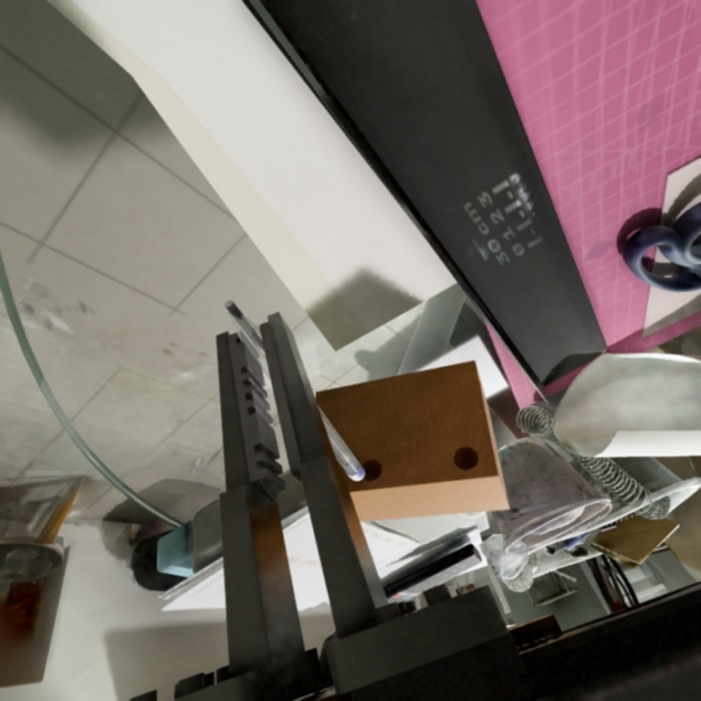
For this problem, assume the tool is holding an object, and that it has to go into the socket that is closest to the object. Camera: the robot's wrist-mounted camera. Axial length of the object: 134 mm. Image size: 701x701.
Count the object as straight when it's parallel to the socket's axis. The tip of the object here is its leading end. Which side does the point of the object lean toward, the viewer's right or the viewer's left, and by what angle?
The viewer's left, 8°
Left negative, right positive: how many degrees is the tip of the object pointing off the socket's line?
-8°
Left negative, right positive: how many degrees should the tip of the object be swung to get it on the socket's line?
8°
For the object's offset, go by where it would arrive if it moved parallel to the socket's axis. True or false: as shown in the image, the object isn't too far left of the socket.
False
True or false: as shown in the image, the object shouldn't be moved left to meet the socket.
True
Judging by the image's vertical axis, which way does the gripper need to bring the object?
Up
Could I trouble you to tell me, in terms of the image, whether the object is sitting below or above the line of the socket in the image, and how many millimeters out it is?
Below, 5 mm
